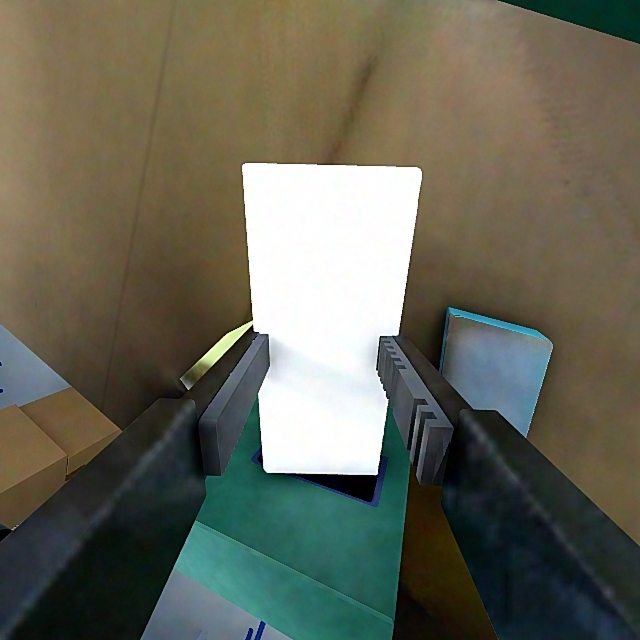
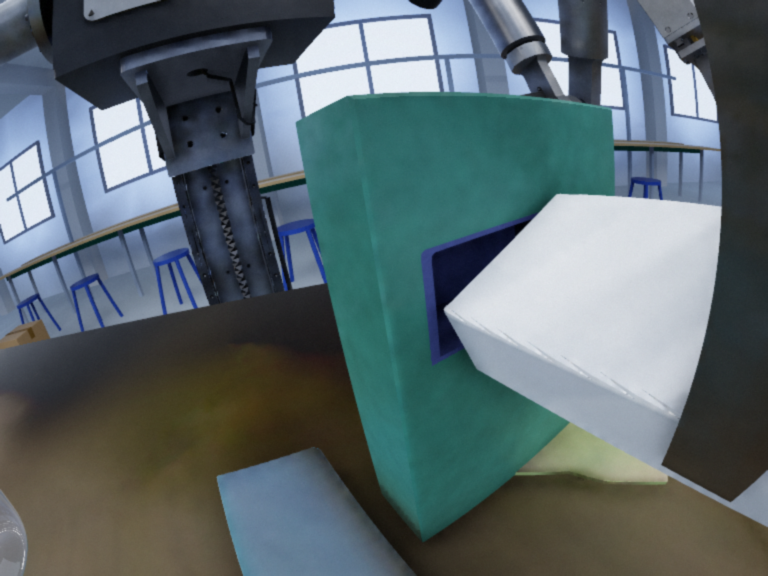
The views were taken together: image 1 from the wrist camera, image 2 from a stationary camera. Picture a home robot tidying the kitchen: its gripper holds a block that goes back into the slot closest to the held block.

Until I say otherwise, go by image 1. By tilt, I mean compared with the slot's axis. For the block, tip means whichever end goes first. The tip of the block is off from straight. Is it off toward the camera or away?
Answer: away
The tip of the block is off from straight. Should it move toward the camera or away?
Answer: toward
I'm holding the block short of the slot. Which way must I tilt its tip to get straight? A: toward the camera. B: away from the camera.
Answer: A
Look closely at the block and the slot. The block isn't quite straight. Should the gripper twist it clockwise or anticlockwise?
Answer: clockwise
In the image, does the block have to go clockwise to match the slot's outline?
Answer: Yes.
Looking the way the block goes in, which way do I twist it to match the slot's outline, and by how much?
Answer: Clockwise, 22°
